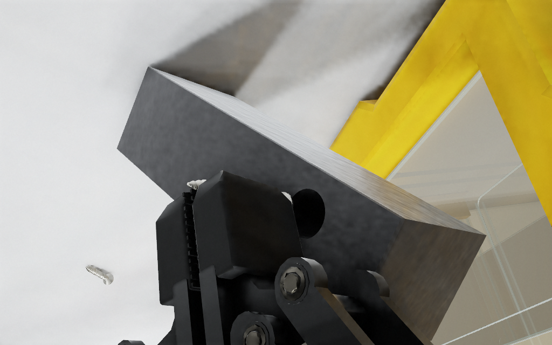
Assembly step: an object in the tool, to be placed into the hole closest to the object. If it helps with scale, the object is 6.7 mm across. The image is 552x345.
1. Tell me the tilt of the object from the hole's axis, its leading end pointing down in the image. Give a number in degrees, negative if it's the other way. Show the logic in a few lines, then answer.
Leading end at [281, 207]
20 mm back along its center line: [210, 189]
If it were straight, that would be at [209, 194]
The difference has a component of 5.4 px up in the image
At about 5.38 px/mm, that's 5.4 / 5.38 = 1.0 mm
Its rear end leans asin(1.0 / 20) = 3° that way, so its leading end points down in the image
=> 3

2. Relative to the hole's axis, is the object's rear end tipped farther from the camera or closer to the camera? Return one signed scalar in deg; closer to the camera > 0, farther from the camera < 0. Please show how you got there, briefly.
If it were straight, the object would be seen about 44° from end-on
It's seen about 43° from end-on
Its rear end leans 44 - 43 = 1° closer to the camera, so its leading end points farther from the camera
=> 1

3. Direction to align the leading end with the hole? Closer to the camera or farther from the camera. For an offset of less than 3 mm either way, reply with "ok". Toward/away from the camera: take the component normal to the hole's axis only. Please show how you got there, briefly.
Leading end at [281, 207], hole at [305, 213]
Gap along the axis ≈ 0.3 mm
Pushed straight in, it lands at [282, 207]
Its miss has a component of 22.9 px farther from the camera
Scale that way ≈ 3.56 px/mm
Offset = 22.9 / 3.56 = 6.4 mm
=> closer
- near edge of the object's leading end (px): [293, 209]
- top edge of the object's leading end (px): [285, 192]
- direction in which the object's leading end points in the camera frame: [0.67, 0.21, 0.71]
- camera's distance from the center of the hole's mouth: 11.3 cm
